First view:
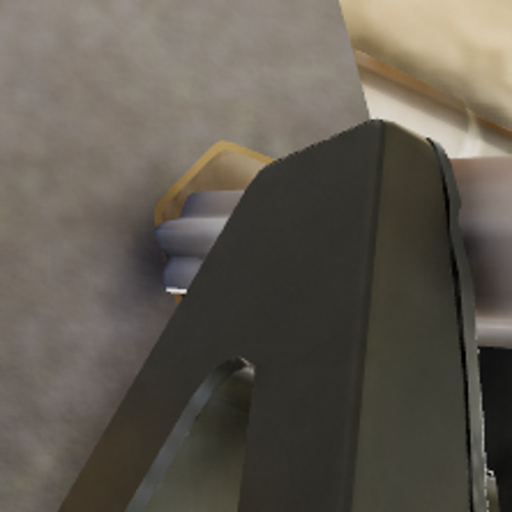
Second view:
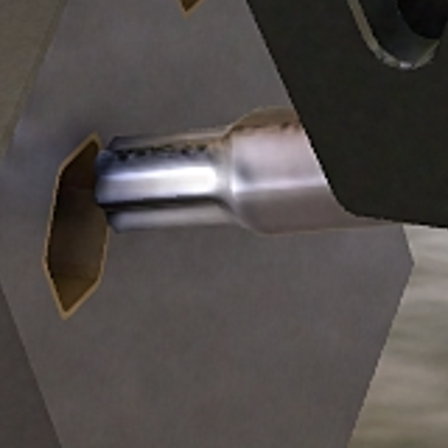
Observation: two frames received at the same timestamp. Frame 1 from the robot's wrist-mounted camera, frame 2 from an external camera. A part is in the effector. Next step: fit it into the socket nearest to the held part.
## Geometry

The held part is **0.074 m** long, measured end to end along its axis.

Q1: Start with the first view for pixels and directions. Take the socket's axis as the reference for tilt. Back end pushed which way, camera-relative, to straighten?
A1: Away from the camera.
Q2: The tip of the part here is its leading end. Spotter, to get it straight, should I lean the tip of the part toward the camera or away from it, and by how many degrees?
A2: Toward the camera, 7.5°
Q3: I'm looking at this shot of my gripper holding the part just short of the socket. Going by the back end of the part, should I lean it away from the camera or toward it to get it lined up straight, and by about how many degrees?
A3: Away from the camera, 7.5°
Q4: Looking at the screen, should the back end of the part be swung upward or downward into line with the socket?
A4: upward
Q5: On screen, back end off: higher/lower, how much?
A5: Lower, 9.5°
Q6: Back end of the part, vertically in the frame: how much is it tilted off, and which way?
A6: 9.5°, down
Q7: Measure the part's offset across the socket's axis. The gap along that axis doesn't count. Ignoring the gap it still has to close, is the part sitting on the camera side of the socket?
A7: Yes
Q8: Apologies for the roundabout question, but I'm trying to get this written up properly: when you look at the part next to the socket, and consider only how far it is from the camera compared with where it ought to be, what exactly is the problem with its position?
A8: It's too close to the camera
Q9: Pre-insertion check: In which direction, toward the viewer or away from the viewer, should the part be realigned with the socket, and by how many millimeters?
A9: Away from the viewer, 5 mm
